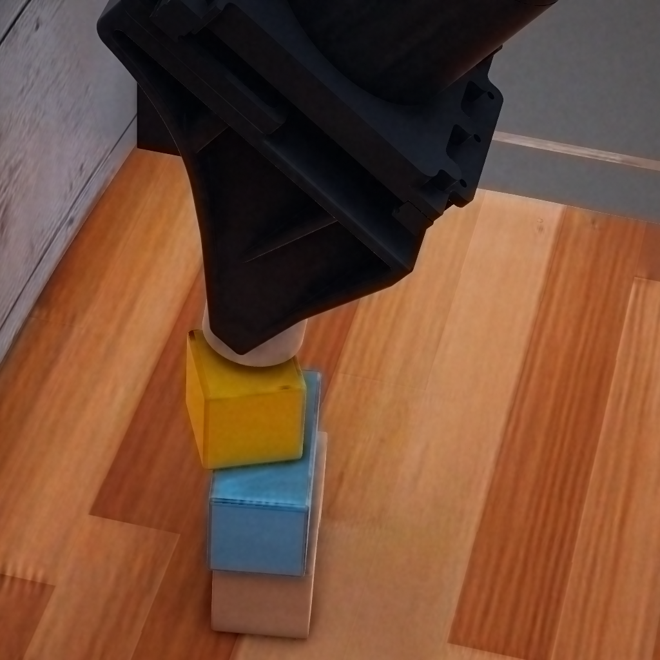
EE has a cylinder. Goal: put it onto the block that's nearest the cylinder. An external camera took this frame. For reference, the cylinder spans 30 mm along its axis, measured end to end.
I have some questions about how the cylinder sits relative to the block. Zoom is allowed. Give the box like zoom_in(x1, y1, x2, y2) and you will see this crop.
zoom_in(120, 230, 360, 470)
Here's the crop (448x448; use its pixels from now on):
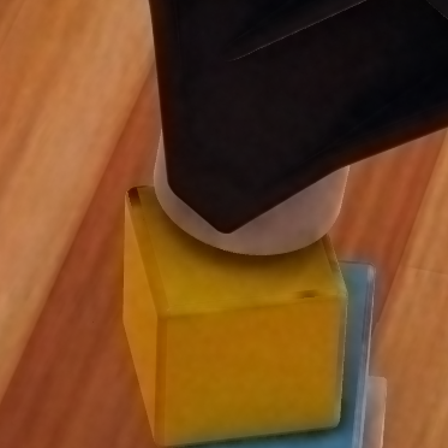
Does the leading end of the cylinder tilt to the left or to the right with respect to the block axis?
left
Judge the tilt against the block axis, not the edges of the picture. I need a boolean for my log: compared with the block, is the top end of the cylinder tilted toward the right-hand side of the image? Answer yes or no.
yes
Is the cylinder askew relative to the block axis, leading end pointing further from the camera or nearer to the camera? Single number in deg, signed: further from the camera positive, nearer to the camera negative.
+2
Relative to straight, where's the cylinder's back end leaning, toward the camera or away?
It's leaning toward the camera.
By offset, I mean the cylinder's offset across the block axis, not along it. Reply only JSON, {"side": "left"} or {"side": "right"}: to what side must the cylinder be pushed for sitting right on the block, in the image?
{"side": "left"}
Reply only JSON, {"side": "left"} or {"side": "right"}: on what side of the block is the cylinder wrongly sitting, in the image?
{"side": "right"}
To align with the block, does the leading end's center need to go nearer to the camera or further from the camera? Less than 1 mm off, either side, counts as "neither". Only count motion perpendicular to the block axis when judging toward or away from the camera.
nearer
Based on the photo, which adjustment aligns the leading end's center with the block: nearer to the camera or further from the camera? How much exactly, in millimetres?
5.7 mm nearer
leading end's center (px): (246, 192)
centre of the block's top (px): (235, 237)
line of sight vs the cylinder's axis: 48°
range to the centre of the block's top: 67.0 cm
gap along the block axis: 4.2 mm
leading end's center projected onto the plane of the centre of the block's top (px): (245, 212)
